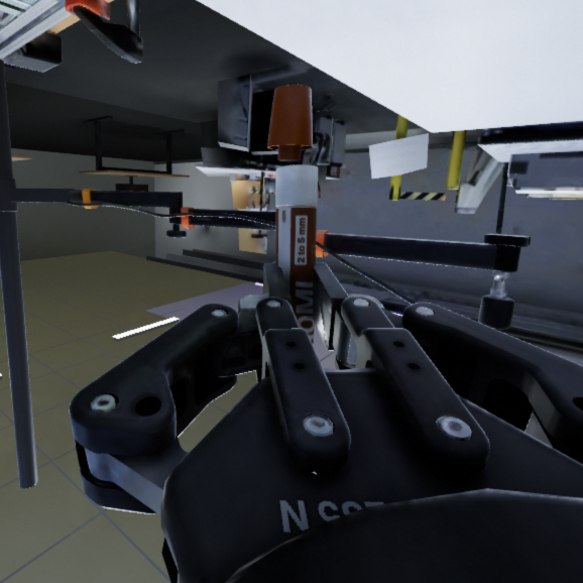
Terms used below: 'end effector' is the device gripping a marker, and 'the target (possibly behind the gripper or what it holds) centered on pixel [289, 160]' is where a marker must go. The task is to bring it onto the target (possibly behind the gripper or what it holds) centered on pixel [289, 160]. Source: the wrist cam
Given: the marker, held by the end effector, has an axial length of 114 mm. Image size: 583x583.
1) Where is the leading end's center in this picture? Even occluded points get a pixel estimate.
[296, 168]
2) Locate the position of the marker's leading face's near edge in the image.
[297, 164]
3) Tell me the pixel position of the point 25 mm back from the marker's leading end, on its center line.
[295, 226]
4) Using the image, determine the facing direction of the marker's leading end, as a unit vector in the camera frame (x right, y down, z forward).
[0.00, -1.00, -0.09]
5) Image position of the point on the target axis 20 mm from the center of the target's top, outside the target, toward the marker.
[286, 208]
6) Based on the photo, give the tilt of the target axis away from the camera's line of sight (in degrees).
85.1
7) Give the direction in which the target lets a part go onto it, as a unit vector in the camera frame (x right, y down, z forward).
[0.02, -0.98, -0.18]
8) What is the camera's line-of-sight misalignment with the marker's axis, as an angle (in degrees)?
81.4
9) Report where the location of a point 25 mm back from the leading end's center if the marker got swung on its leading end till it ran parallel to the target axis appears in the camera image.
[293, 225]
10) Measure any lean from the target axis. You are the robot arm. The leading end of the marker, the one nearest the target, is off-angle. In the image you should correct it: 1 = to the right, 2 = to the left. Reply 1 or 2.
1
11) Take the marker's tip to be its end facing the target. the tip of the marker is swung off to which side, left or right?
left
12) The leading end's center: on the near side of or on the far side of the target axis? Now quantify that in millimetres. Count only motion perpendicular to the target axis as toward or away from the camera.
Hard to tell from this view: somewhere between 6.0 mm to the near side and 14.0 mm to the far side. A closer look or another angle would help.
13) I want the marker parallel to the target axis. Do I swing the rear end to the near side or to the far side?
far side
